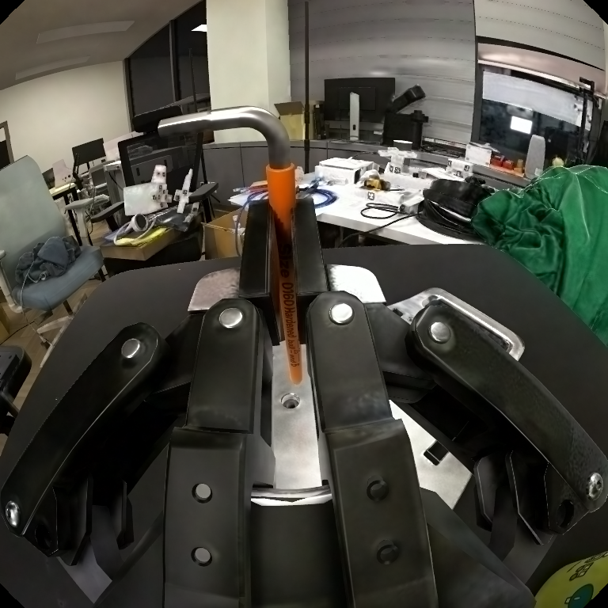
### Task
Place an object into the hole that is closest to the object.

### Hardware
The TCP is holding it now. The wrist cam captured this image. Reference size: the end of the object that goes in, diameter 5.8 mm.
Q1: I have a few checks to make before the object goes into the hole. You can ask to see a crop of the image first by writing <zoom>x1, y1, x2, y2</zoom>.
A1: <zoom>260, 320, 360, 420</zoom>
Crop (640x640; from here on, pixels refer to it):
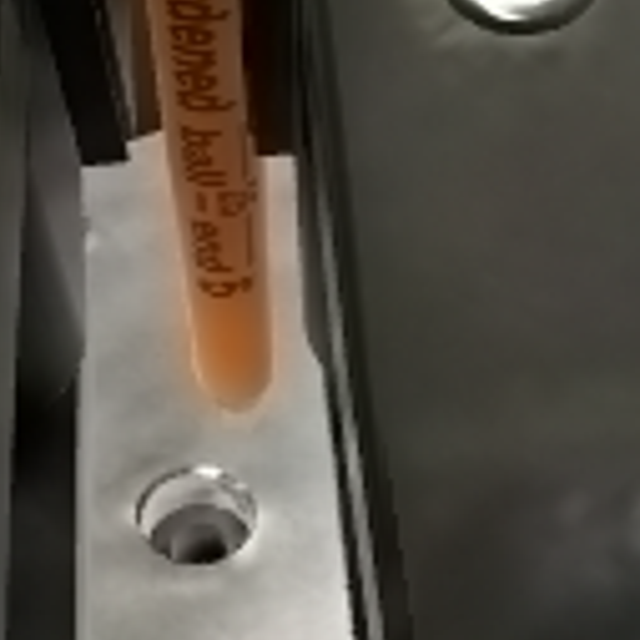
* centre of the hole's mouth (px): (195,515)
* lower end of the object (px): (239,412)
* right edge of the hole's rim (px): (251,510)
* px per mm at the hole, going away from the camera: 7.6
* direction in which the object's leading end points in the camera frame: [0.02, 0.63, 0.78]
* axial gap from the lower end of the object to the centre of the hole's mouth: 16 mm
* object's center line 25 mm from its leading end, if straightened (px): (227,248)
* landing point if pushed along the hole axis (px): (245,499)
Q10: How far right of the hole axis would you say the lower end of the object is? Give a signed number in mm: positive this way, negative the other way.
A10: 6
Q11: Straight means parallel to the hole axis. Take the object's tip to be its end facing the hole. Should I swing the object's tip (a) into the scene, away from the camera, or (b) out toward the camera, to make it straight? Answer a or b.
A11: b
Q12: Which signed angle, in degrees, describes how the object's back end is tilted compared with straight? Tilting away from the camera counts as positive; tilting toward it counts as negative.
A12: -14.3°
